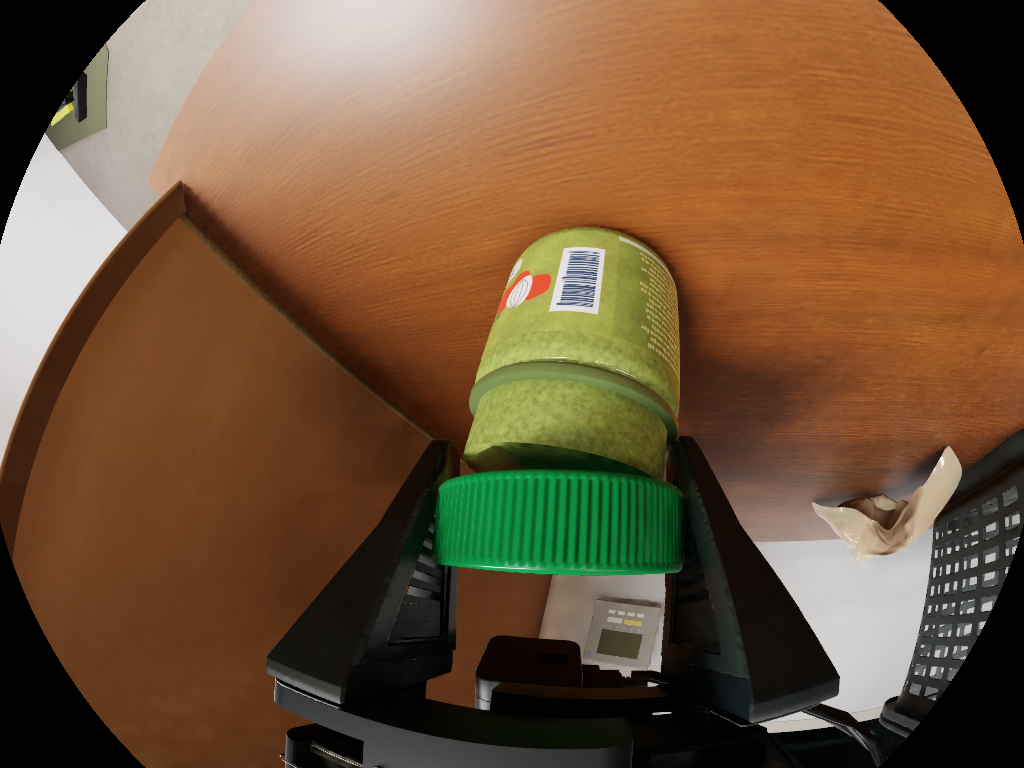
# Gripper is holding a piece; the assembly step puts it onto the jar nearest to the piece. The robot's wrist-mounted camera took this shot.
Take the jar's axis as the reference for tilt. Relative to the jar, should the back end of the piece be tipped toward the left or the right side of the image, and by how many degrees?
Toward the left side, 9.0 degrees
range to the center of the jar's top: 10.9 cm
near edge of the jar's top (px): [566, 447]
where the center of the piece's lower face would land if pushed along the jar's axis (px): [564, 479]
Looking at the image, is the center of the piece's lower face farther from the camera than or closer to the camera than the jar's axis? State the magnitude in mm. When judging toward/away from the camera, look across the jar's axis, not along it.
closer, 4.3 mm
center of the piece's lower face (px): [560, 503]
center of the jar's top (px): [560, 482]
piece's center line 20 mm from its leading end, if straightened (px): [544, 572]
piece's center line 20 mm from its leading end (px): [556, 574]
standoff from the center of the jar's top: 7.0 mm
